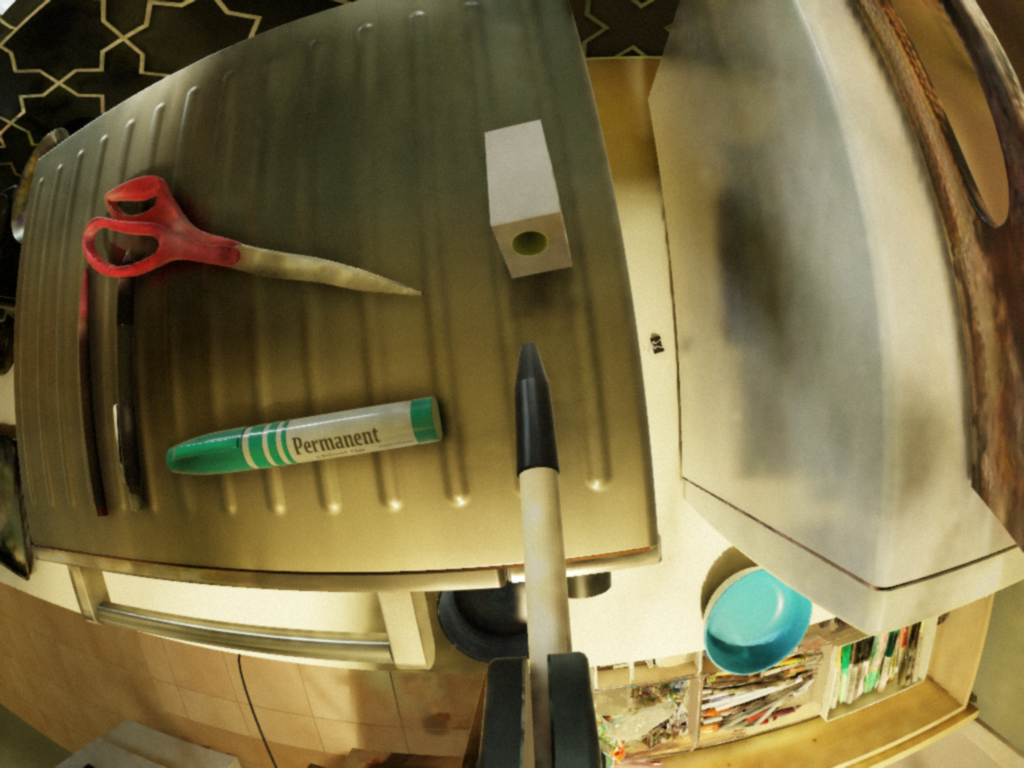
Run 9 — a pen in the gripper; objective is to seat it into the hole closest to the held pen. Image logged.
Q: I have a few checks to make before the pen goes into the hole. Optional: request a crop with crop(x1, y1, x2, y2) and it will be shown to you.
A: crop(370, 170, 690, 490)
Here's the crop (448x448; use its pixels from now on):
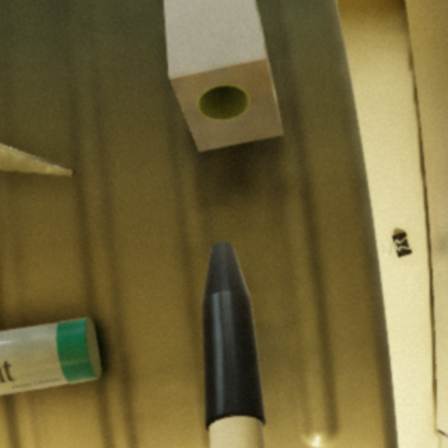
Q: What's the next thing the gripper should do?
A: Tilt the pen's back end 7° farther from the camera, pivoting on its leading end. Shift the pen 3.4 mm right and 4.9 mm closer to the camera. Then push it straight in.
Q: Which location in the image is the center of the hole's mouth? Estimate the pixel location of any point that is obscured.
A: (223, 103)
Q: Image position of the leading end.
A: (222, 247)
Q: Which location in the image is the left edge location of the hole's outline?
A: (198, 106)
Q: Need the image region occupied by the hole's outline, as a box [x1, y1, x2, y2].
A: [198, 85, 248, 119]
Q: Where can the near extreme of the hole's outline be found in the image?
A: (221, 86)
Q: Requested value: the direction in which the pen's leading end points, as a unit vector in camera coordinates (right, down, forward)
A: [-0.04, -0.83, 0.55]
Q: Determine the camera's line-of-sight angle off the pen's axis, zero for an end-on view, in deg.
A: 52°
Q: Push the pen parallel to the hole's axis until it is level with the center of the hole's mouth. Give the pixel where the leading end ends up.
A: (208, 121)
